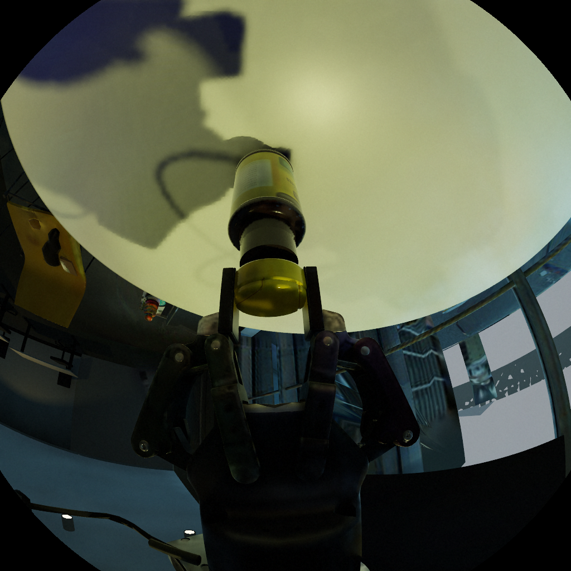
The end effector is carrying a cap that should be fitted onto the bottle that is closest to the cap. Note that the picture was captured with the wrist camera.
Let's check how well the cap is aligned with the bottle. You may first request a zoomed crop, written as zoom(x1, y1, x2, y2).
zoom(240, 230, 340, 330)
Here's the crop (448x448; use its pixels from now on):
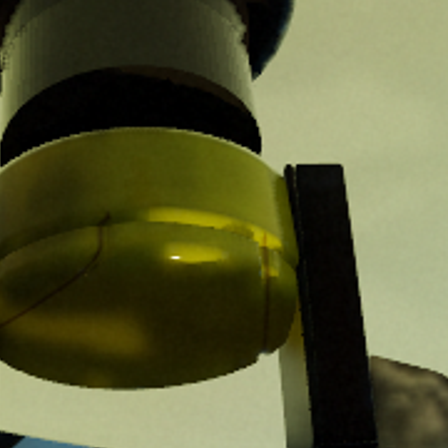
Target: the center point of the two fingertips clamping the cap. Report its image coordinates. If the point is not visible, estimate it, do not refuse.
[132, 199]
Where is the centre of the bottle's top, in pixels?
[130, 158]
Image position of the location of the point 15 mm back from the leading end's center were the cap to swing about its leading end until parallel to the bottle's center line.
[138, 321]
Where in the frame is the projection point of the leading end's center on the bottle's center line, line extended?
[132, 189]
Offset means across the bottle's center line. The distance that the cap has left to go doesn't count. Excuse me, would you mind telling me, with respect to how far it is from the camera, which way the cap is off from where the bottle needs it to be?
Too far from the camera
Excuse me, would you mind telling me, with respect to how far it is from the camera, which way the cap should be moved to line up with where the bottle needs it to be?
Nearer the camera
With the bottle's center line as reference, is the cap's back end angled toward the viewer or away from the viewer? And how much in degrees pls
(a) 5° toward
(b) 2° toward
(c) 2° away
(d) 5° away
d
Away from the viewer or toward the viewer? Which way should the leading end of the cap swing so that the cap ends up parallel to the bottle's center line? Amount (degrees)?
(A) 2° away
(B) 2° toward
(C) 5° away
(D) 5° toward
C
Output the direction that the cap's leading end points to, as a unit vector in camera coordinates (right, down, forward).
[-0.07, -0.88, 0.48]
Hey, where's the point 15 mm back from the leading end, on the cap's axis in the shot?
[138, 326]
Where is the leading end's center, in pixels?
[133, 219]
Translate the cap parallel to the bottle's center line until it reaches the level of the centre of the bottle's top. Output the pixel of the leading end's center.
[132, 188]
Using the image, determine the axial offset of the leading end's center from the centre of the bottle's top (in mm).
4.9 mm
